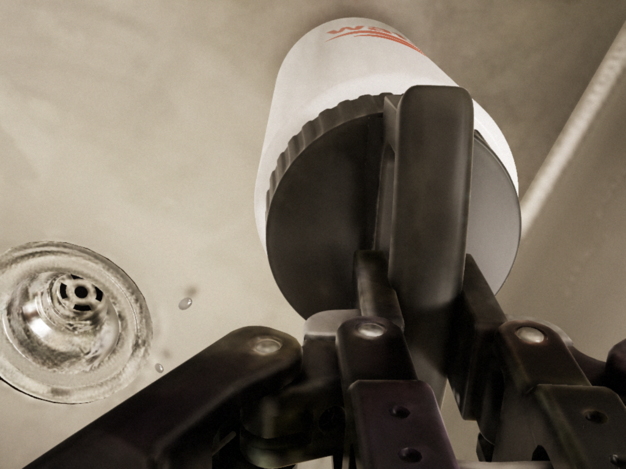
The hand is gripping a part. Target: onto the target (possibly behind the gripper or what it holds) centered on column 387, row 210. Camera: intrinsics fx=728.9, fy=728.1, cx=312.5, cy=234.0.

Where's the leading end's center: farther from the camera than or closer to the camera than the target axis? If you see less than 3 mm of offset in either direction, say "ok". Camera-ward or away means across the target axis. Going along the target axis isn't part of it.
Closer
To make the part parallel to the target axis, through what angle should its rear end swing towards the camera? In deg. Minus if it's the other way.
1
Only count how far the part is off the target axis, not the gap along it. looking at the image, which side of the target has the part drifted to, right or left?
left
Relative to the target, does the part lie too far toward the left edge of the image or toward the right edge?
It lies too far toward the left edge.
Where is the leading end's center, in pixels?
(384, 209)
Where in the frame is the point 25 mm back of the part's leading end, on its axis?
(396, 243)
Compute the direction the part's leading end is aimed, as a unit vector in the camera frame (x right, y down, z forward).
[-0.03, -0.38, 0.93]
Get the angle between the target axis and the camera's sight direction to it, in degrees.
21
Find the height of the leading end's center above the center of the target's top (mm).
31.2
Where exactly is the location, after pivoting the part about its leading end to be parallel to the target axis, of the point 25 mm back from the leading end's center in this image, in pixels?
(394, 242)
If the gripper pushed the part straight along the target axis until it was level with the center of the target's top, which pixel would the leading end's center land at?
(374, 177)
